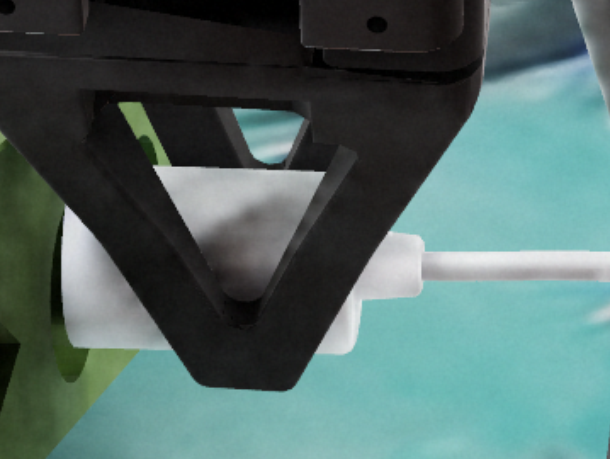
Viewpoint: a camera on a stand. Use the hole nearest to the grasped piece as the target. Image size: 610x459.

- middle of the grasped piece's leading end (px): [77, 255]
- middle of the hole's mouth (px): [74, 290]
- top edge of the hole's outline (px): [77, 196]
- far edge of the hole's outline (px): [96, 290]
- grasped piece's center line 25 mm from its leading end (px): [247, 260]
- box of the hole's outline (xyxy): [50, 196, 96, 383]
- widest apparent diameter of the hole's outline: 187 px
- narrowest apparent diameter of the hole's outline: 46 px
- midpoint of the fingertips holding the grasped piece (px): [256, 319]
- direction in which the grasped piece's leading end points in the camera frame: [-0.99, -0.03, 0.15]
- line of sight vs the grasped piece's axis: 80 deg
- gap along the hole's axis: 2.1 mm
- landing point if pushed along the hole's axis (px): [63, 255]
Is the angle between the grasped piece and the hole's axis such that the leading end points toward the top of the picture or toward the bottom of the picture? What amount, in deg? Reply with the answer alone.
0 deg
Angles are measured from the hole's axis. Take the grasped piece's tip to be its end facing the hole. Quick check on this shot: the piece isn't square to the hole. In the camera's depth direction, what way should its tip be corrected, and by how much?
Away from the camera, 5°
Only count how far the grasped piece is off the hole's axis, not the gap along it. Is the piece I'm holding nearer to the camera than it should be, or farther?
It's nearer than it should be.
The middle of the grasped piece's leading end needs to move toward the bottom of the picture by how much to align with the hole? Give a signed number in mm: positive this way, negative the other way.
5.1
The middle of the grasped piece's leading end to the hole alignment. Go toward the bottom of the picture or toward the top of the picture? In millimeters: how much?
5.1 mm down
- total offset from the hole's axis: 8.6 mm
